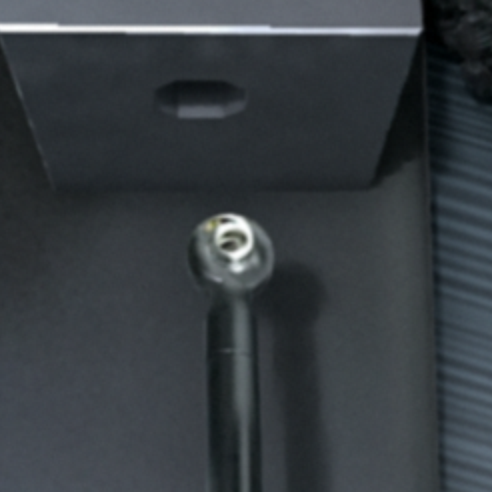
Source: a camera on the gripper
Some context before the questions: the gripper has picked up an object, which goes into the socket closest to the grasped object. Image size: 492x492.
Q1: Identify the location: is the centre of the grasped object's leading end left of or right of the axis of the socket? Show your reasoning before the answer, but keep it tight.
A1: Leading end at (228, 221), socket at (200, 99)
Gap along the axis ≈ 17.9 mm
Pushed straight in, it lands at (224, 77)
Its miss has a component of 25.0 px right
Scale that way ≈ 8.43 px/mm
Offset = 25.0 / 8.43 = 3.0 mm
So: right
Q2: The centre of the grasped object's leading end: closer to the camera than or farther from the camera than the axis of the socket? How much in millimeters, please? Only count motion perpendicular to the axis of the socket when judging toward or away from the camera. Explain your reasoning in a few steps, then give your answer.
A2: Leading end at (228, 221), socket at (200, 99)
Gap along the axis ≈ 17.9 mm
Pushed straight in, it lands at (224, 77)
Its miss has a component of 22.6 px closer to the camera
Scale that way ≈ 4.52 px/mm
Offset = 22.6 / 4.52 = 5.0 mm
So: closer, 5.0 mm
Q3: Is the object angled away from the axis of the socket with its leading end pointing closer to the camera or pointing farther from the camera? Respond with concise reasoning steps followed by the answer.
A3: If it were straight, the object would be seen about 66° from end-on
It's seen about 56° from end-on
Its tail end leans 66 - 56 = 10° closer to the camera, so its leading end points farther from the camera
So: farther
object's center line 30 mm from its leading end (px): (235, 468)
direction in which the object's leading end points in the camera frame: [-0.04, -0.93, 0.36]
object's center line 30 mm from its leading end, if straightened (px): (236, 482)
